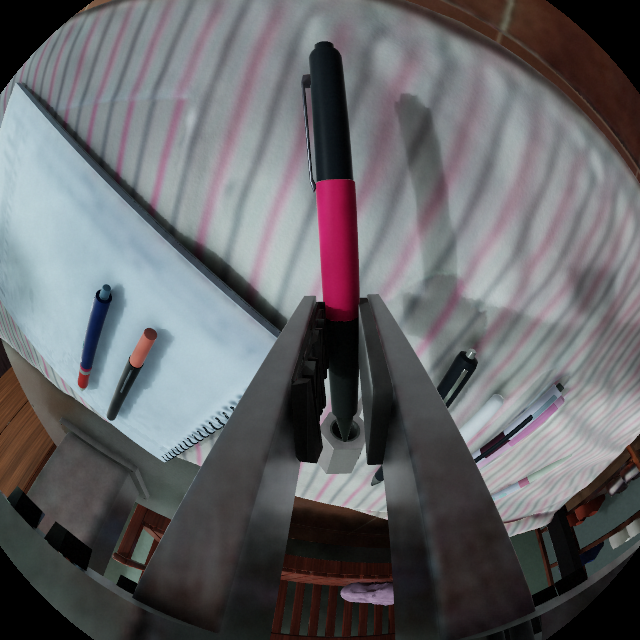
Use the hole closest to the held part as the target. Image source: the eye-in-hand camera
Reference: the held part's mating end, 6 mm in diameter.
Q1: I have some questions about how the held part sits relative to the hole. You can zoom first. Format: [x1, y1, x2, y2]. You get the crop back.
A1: [280, 370, 400, 490]
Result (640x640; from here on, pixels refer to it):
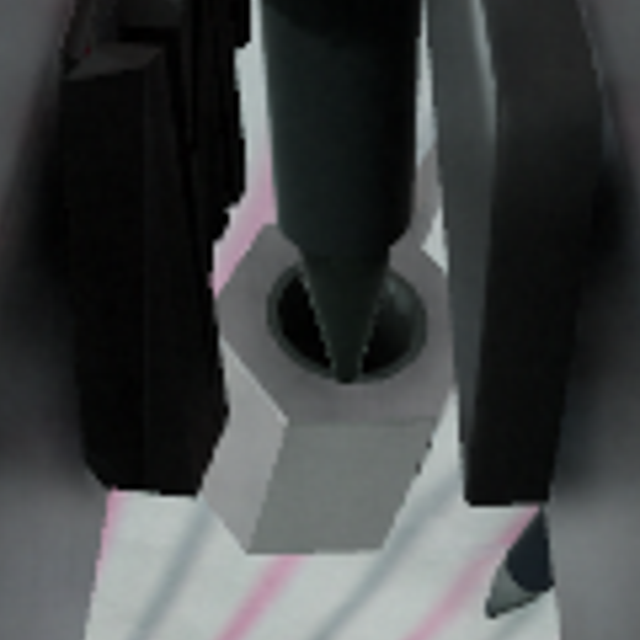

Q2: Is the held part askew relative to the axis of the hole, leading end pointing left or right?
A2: right

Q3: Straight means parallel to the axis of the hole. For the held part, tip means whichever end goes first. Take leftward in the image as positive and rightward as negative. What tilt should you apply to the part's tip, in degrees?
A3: 12°

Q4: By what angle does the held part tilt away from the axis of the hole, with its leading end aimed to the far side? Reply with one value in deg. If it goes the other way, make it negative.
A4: -5

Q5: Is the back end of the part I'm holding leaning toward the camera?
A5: No.

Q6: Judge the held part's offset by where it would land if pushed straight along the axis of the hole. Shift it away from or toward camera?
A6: Away

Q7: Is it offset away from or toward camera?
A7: Toward
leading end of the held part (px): (346, 374)
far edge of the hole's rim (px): (363, 265)
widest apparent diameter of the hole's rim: 141 px
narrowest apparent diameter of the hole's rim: 108 px
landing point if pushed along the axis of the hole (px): (342, 389)
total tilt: 14°
